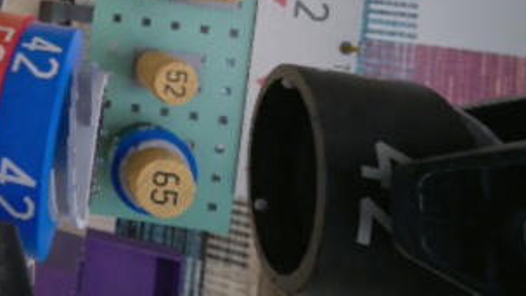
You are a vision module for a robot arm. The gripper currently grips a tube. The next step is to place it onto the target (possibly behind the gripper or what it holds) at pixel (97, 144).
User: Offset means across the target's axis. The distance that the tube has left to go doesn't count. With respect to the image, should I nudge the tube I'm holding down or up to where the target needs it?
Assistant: down
